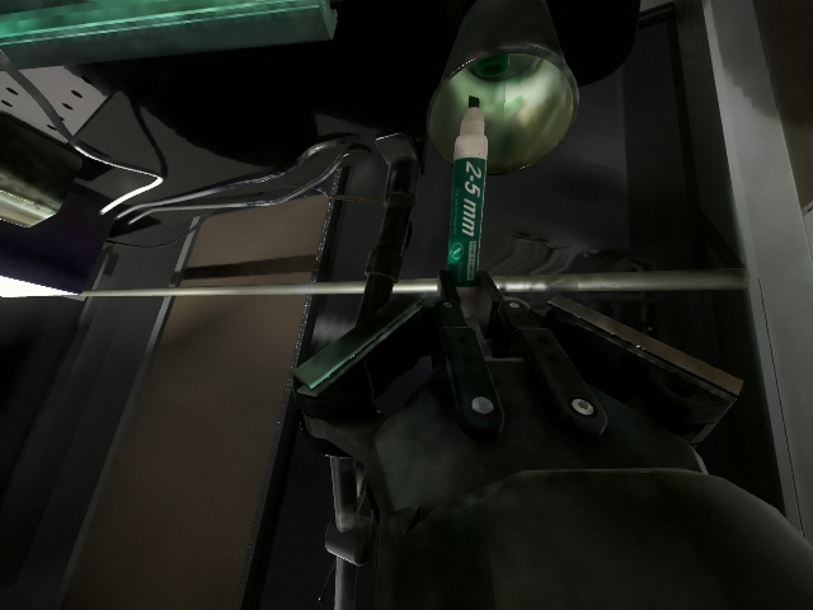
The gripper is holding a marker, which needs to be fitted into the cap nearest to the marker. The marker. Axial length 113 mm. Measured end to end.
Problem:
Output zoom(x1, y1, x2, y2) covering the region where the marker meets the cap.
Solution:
zoom(410, 20, 600, 210)
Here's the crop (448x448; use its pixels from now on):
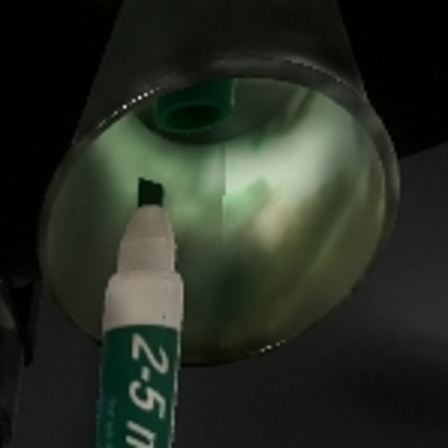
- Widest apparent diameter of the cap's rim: 59 px
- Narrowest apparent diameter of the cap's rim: 24 px
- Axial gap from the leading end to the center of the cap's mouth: 14 mm
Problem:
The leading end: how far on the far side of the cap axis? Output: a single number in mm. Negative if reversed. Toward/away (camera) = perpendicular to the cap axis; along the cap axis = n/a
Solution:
-12
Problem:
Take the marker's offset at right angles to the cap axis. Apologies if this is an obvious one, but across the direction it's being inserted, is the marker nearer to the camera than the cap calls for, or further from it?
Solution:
nearer
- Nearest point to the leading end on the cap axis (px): (187, 194)
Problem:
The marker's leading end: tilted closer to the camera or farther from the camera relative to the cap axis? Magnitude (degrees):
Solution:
6° farther
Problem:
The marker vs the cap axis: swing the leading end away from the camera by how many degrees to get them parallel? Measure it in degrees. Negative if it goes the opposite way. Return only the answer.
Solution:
-6
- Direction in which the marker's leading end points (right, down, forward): [0.03, -0.98, -0.21]
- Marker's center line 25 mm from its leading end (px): (140, 306)
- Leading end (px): (149, 178)
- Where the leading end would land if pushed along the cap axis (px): (153, 96)
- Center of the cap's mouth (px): (192, 117)
